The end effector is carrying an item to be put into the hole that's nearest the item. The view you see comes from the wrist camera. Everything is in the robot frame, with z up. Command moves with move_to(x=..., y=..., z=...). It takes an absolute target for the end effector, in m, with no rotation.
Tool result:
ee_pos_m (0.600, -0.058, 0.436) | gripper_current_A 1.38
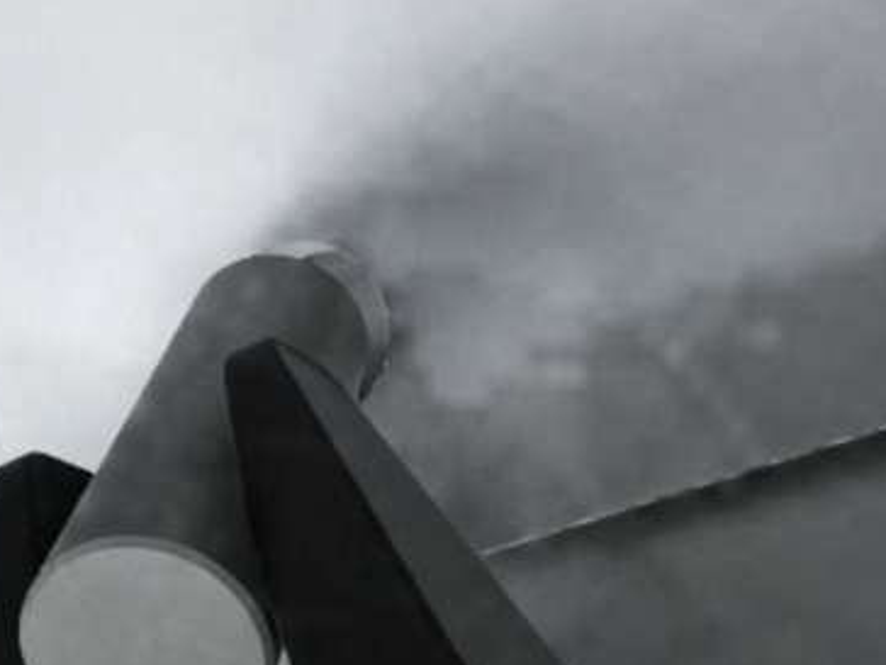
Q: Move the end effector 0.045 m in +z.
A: move_to(x=0.600, y=-0.058, z=0.481)
